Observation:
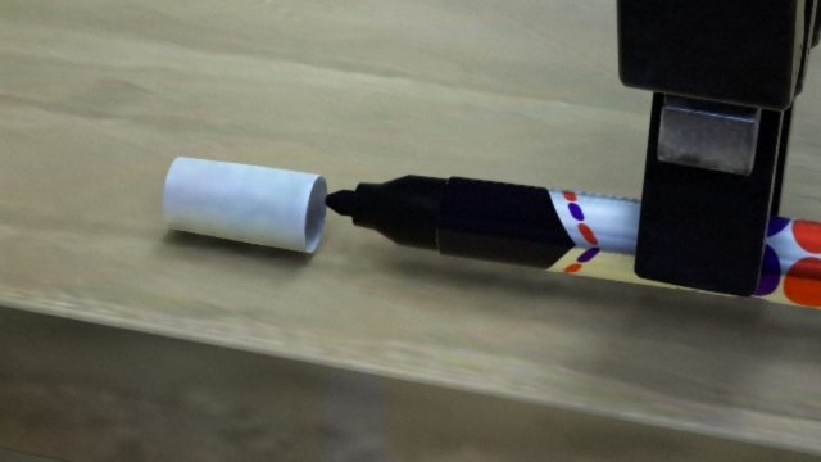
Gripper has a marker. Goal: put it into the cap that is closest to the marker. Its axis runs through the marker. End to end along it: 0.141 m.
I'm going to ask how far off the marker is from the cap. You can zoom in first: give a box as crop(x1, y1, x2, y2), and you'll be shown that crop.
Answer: crop(250, 60, 510, 320)
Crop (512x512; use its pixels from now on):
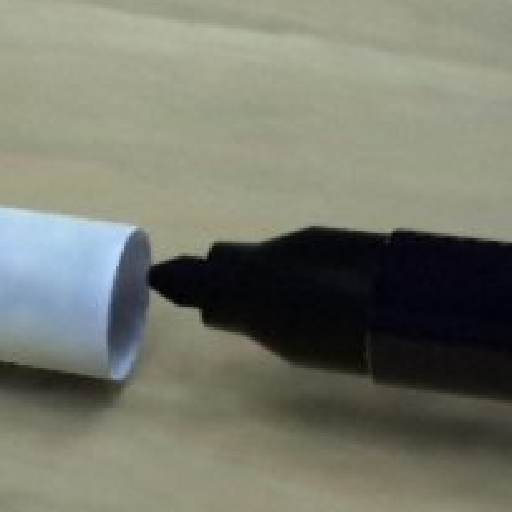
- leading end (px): (146, 275)
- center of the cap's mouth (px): (129, 303)
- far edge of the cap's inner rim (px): (148, 306)
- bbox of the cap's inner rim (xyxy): [106, 229, 151, 377]
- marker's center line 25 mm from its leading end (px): (406, 310)
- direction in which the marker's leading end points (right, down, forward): [-0.96, -0.13, 0.23]
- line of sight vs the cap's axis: 75°
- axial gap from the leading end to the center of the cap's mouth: 0.9 mm
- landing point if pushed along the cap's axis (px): (137, 274)
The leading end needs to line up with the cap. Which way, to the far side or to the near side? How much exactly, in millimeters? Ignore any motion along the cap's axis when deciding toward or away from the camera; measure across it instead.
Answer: near side, 1.2 mm
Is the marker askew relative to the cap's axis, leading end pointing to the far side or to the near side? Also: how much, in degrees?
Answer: far side, 1°
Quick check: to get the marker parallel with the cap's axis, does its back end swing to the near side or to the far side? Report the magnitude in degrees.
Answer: far side, 1°
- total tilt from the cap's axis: 2°
